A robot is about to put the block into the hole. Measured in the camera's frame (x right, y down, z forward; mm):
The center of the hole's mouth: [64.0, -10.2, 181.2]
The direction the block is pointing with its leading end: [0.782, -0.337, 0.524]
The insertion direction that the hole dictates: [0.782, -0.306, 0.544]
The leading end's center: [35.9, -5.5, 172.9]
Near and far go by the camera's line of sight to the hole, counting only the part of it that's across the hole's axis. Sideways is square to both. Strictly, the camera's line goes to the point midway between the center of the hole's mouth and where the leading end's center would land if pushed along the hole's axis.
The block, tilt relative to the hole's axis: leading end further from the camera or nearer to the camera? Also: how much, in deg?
nearer, 1°
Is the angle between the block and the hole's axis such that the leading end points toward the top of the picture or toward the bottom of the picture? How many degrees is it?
up, 2°
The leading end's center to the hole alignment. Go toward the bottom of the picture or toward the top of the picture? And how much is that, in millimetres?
down, 6.6 mm
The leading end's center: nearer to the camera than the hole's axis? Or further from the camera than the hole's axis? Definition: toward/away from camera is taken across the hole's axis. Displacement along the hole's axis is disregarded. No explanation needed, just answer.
further
